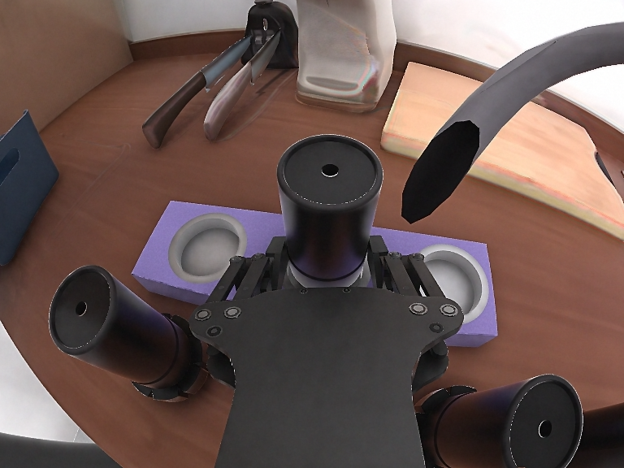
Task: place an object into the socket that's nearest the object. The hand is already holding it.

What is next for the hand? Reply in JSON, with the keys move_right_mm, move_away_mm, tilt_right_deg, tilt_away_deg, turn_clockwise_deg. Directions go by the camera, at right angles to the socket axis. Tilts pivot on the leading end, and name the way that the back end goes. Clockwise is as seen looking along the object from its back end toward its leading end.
{"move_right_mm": -0.7, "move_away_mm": 0.0, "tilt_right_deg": 0, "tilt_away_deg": 4, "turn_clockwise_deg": 0}
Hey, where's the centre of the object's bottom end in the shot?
[326, 258]
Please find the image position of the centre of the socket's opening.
[324, 264]
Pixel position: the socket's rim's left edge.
[286, 263]
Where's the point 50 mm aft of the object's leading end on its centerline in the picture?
[328, 207]
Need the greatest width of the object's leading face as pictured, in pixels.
74 px
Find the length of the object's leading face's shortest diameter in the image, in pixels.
66 px
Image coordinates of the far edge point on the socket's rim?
[326, 233]
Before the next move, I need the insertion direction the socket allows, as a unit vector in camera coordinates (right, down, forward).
[0.02, 0.58, 0.81]
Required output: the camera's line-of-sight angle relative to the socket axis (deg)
30°
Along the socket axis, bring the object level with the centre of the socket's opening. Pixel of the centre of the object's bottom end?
[325, 264]
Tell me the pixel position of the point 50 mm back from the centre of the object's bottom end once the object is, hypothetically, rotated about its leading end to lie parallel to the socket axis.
[328, 200]
